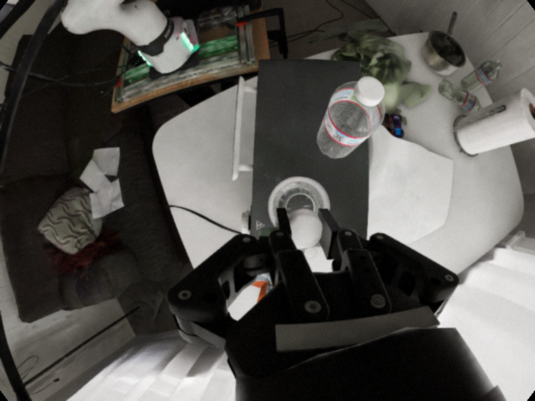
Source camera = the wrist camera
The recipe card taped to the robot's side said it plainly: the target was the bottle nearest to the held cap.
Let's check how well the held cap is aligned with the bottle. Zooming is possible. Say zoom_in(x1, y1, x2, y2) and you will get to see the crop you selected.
zoom_in(250, 180, 360, 290)
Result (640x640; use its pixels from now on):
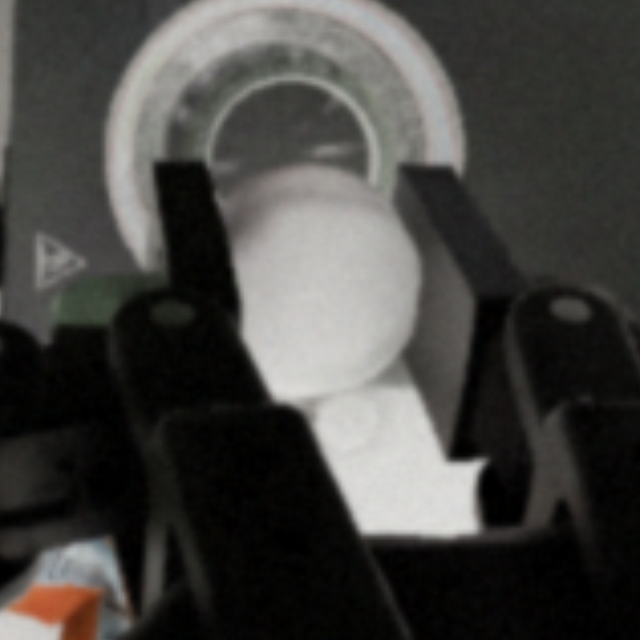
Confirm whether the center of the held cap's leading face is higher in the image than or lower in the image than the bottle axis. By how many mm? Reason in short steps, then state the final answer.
Leading end at (302, 265), bottle at (291, 161)
Gap along the axis ≈ 25.6 mm
Pushed straight on, it lands at (297, 247)
Its miss has a component of 86.5 px down in the image
Scale that way ≈ 6.86 px/mm
Offset = 86.5 / 6.86 = 12.6 mm
Answer: lower, 12.6 mm
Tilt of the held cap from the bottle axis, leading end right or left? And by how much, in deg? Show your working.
Leading end at (302, 265)
10 mm back along its center line: (316, 298)
If it were straight, that would be at (305, 274)
The difference has a component of 12.0 px right
At about 8.36 px/mm, that's 12.0 / 8.36 = 1.4 mm
Its rear end leans asin(1.4 / 10) = 8° that way, so its leading end points left
Answer: left, 8°
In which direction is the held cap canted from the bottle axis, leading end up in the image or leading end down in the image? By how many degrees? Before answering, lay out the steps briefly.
Leading end at (302, 265)
10 mm back along its center line: (316, 298)
If it were straight, that would be at (305, 274)
The difference has a component of 24.3 px down in the image
At about 8.32 px/mm, that's 24.3 / 8.32 = 2.9 mm
Its rear end leans asin(2.9 / 10) = 17° that way, so its leading end points up in the image
Answer: up, 17°
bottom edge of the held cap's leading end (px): (295, 361)
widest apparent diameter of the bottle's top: 193 px
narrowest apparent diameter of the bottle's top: 187 px
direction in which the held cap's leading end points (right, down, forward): [-0.03, -0.28, 0.96]
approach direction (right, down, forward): [0.12, 0.01, 0.99]
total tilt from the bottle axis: 19°
